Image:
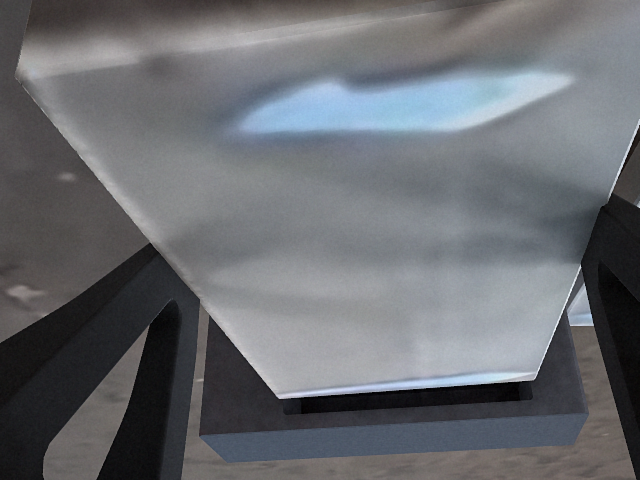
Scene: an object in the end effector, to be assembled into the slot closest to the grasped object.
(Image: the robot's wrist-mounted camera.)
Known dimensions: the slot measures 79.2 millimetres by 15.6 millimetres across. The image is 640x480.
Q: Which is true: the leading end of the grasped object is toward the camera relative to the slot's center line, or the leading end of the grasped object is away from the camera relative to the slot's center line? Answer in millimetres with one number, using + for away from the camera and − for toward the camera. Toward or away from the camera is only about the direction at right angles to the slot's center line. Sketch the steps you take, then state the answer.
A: Leading end at (400, 367), slot at (403, 384)
Gap along the axis ≈ 13.2 mm
Pushed straight in, it lands at (403, 382)
Its miss has a component of 1.5 px away from the camera
Scale that way ≈ 2.97 px/mm
Offset = 1.5 / 2.97 = 0.5 mm
Answer: 0.5

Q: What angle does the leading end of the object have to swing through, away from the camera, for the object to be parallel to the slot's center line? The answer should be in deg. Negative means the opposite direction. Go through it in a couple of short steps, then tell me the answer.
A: If it were straight, the object would be seen about 22° from end-on
It's seen about 17° from end-on
Its back end leans 22 - 17 = 5° toward the camera, so its leading end points away from the camera
Answer: -5

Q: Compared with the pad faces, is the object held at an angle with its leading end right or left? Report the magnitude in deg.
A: 1° left
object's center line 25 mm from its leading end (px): (394, 341)
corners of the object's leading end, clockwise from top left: (277, 354), (525, 335), (533, 382), (277, 399)
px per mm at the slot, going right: 3.1
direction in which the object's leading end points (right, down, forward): [0.17, 0.45, 0.88]
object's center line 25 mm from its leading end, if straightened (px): (394, 334)
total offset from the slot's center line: 0.5 mm
